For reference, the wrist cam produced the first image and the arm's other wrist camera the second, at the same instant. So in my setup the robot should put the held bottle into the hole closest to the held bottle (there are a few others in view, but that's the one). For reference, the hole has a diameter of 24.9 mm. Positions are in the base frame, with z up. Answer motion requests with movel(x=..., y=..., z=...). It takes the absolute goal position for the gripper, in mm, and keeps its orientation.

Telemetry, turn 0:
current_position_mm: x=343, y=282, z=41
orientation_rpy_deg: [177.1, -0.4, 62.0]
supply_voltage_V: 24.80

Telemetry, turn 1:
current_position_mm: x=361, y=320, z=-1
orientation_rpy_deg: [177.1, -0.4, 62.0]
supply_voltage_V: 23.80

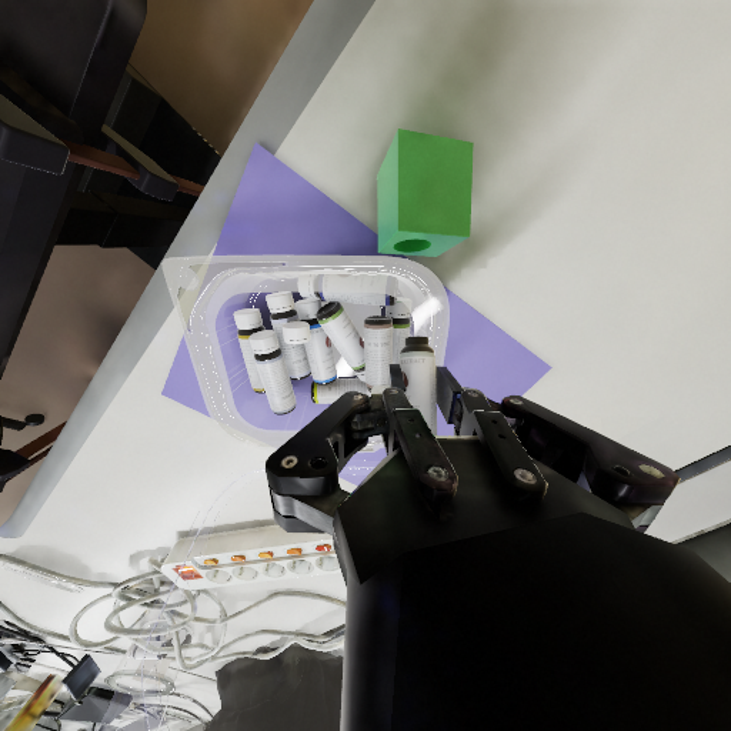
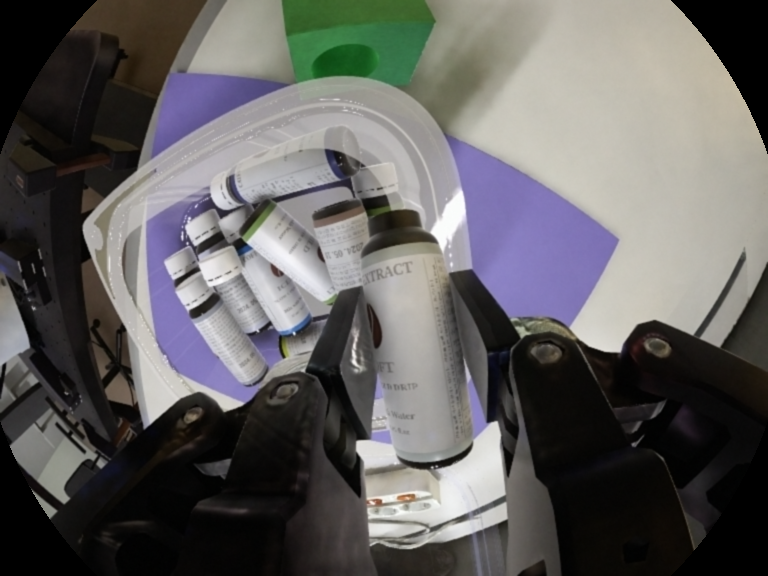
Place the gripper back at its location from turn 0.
movel(x=343, y=282, z=41)
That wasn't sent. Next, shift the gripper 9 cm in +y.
movel(x=361, y=410, z=-1)
